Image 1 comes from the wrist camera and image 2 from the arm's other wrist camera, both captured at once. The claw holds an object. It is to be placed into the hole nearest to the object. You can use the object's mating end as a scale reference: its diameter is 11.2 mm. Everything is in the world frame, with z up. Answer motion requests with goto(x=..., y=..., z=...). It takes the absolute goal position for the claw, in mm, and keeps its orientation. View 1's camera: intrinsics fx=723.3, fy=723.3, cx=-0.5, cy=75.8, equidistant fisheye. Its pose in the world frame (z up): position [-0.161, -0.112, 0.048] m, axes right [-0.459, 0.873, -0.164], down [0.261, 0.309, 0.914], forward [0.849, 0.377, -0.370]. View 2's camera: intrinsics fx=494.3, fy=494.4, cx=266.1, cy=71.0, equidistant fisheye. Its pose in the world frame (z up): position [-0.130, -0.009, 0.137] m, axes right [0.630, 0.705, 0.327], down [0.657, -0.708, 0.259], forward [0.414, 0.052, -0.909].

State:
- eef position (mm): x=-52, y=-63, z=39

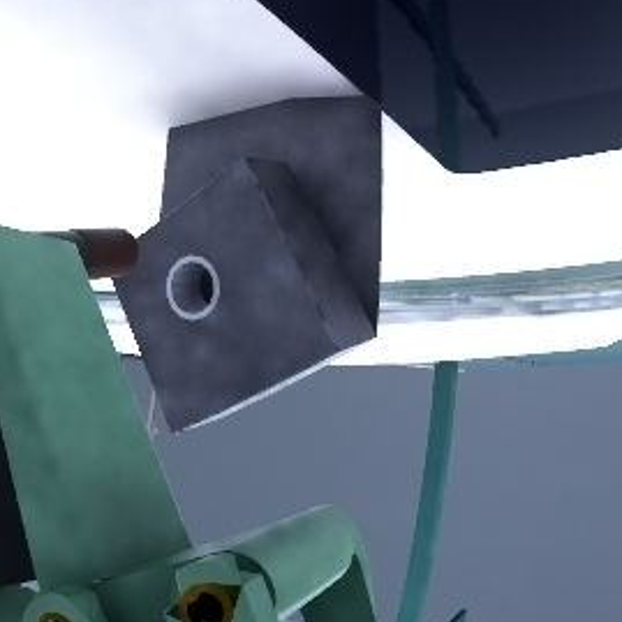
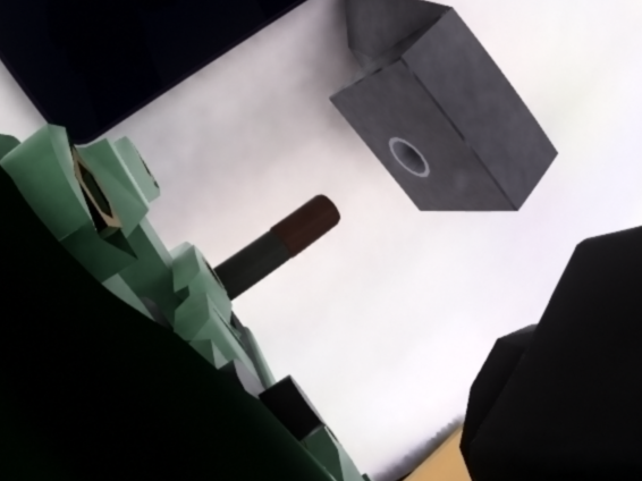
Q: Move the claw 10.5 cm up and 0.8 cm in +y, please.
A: goto(x=-52, y=-55, z=144)

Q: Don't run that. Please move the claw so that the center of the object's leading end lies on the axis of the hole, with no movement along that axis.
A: goto(x=-52, y=-61, z=48)
